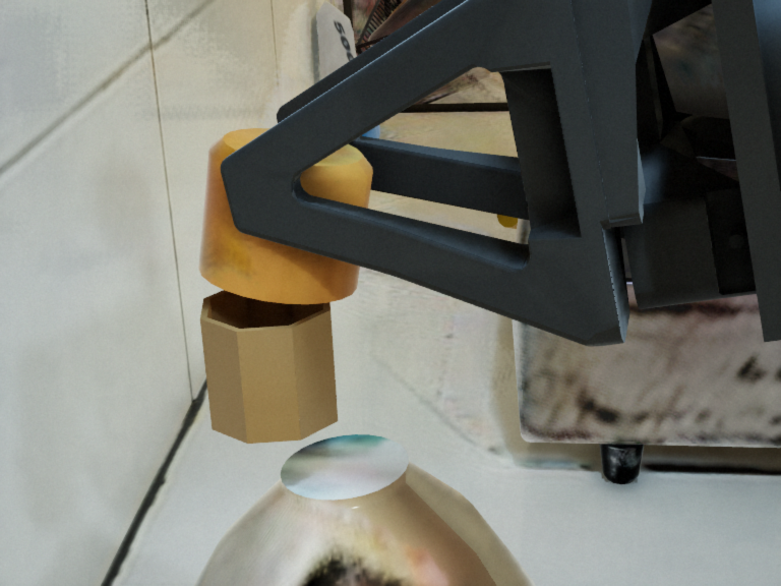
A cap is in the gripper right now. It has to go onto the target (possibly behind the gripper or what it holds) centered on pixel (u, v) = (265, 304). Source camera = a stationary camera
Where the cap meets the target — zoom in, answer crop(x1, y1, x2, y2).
crop(160, 160, 450, 450)
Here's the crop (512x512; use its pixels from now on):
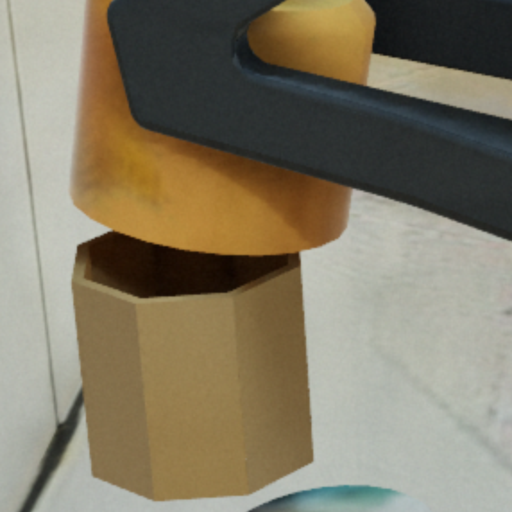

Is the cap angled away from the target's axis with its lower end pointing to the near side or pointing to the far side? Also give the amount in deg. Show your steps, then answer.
If it were straight, the cap would be seen about 69° from end-on
It's seen about 71° from end-on
Its tail end leans 71 - 69 = 2° to the far side, so its lower end points to the near side
So: near side, 2 deg

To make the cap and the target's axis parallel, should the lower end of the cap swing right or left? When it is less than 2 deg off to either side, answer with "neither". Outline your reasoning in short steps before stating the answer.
Lower end at (209, 204)
10 mm back along its center line: (219, 125)
If it were straight, that would be at (202, 125)
The difference has a component of 16.9 px right
At about 8.44 px/mm, that's 16.9 / 8.44 = 2.0 mm
Its tail end leans asin(2.0 / 10) = 12° that way, so its lower end points left
So: right

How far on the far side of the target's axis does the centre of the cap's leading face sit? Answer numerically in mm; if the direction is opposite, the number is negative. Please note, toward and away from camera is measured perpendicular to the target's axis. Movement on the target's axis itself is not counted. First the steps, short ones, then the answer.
Lower end at (209, 204), target at (187, 255)
Gap along the axis ≈ 3.4 mm
Pushed straight on, it lands at (211, 231)
Its miss has a component of 21.9 px to the far side
Scale that way ≈ 3.17 px/mm
Offset = 21.9 / 3.17 = 6.9 mm
So: 6.9

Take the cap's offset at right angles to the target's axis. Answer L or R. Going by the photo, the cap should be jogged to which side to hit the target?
L

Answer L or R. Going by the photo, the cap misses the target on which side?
R

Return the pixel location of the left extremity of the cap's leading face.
(67, 189)

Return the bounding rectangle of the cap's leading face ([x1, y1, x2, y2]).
[68, 157, 347, 255]

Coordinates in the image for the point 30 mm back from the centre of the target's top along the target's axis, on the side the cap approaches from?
(165, 10)

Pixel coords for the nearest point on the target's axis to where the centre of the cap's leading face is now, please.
(184, 228)

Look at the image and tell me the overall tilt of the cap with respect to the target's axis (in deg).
12 deg
